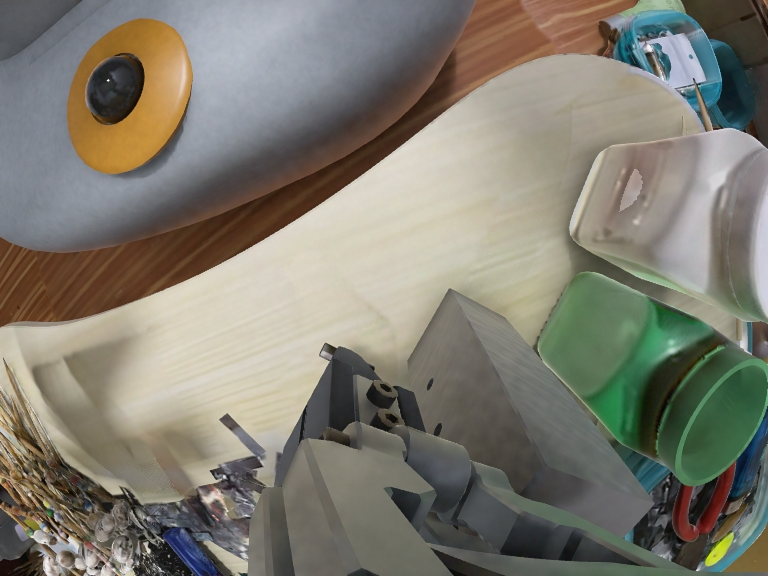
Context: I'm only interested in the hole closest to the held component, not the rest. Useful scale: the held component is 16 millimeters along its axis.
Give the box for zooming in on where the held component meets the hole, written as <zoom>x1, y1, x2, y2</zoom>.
<zoom>320, 290, 500, 470</zoom>
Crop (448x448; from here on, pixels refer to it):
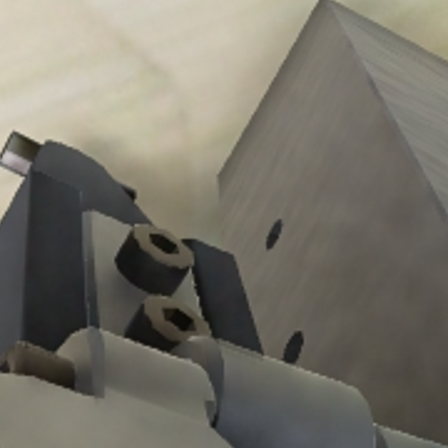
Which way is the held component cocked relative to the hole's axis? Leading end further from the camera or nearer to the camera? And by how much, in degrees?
Further, 4°
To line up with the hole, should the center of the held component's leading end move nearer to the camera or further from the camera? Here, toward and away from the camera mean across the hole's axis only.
Nearer
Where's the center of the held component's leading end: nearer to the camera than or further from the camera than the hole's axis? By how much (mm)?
Further, 4 mm
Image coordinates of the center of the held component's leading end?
[128, 207]
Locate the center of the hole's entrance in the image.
[292, 350]
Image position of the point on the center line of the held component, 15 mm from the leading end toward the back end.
[16, 152]
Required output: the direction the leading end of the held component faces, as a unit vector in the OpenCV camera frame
[0.88, 0.46, 0.14]
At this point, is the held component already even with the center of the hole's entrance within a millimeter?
No
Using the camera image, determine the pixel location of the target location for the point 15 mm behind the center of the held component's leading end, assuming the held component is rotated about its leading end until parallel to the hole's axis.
[15, 151]
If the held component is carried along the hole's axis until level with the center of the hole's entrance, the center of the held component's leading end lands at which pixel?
[309, 291]
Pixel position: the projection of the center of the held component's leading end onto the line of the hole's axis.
[104, 265]
